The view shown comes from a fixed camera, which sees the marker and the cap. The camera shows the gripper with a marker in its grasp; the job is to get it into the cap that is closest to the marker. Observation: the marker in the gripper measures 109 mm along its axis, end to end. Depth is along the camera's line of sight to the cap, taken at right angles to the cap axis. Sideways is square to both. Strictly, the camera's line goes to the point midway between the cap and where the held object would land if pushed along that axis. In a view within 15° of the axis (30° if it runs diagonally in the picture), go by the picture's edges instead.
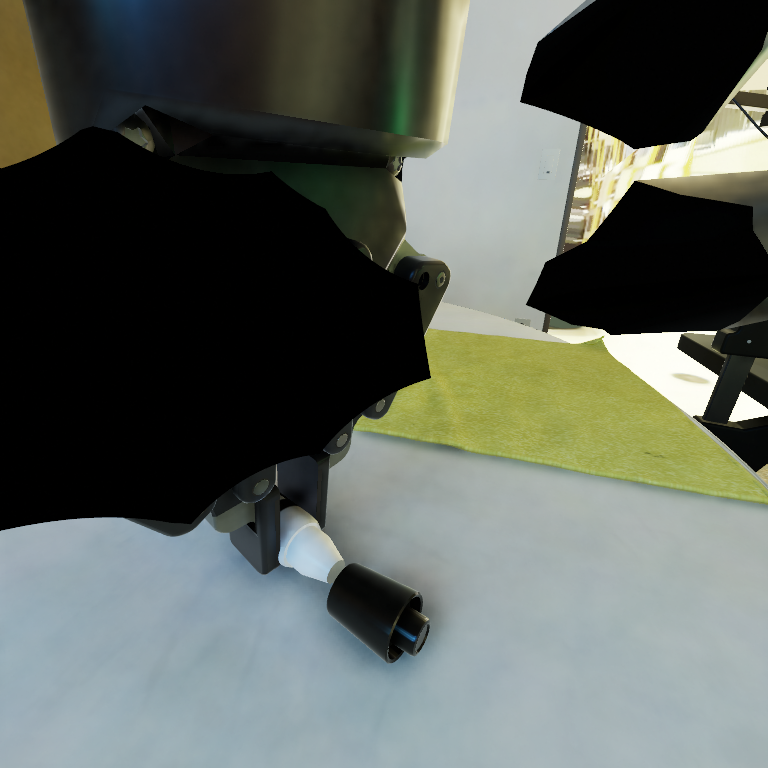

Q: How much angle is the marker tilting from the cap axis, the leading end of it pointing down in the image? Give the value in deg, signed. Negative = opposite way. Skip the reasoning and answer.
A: +5.9
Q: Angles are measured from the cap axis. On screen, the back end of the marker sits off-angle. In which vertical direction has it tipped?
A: Up
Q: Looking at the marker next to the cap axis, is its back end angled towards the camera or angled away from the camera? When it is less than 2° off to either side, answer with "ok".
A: ok
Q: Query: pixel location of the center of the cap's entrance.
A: [344, 588]
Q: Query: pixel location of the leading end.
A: [336, 571]
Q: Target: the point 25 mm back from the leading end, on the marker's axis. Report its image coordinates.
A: [287, 532]
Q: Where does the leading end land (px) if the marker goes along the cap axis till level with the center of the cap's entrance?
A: [349, 579]
